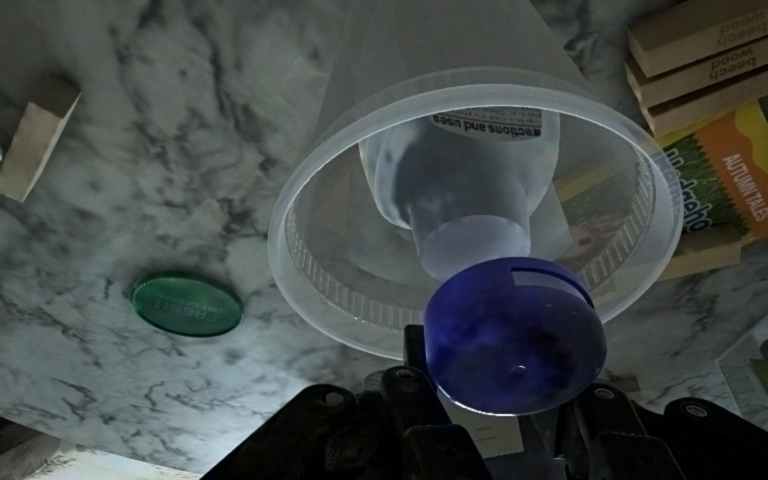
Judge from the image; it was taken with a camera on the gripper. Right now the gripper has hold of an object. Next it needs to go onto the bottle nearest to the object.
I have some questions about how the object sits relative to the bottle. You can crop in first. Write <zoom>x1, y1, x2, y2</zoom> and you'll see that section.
<zoom>290, 100, 610, 420</zoom>
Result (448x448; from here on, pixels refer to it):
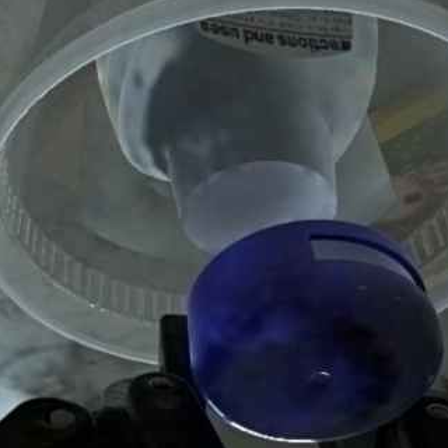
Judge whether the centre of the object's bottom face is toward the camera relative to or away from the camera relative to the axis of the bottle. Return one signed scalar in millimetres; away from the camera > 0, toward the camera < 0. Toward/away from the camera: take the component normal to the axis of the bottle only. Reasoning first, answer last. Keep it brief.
Leading end at (302, 307), bottle at (257, 214)
Gap along the axis ≈ 22.2 mm
Pushed straight on, it lands at (283, 210)
Its miss has a component of 0.6 px toward the camera
Scale that way ≈ 3.25 px/mm
Offset = 0.6 / 3.25 = 0.2 mm
So: -0.2
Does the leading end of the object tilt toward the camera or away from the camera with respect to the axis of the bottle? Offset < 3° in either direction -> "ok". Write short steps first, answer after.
If it were straight, the object would be seen about 58° from end-on
It's seen about 48° from end-on
Its tail end leans 58 - 48 = 10° toward the camera, so its leading end points away from the camera
So: away
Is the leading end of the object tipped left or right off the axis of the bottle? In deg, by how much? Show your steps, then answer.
Leading end at (302, 307)
10 mm back along its center line: (313, 352)
If it were straight, that would be at (312, 358)
The difference has a component of 2.0 px right
At about 6.24 px/mm, that's 2.0 / 6.24 = 0.3 mm
Its tail end leans asin(0.3 / 10) = 2° that way, so its leading end points left
So: left, 2°
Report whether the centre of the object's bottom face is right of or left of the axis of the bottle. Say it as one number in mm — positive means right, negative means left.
5.0
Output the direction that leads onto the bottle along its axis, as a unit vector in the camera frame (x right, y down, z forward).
[0.00, -0.75, 0.67]
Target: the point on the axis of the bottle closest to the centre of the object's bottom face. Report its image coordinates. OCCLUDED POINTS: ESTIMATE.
(273, 311)
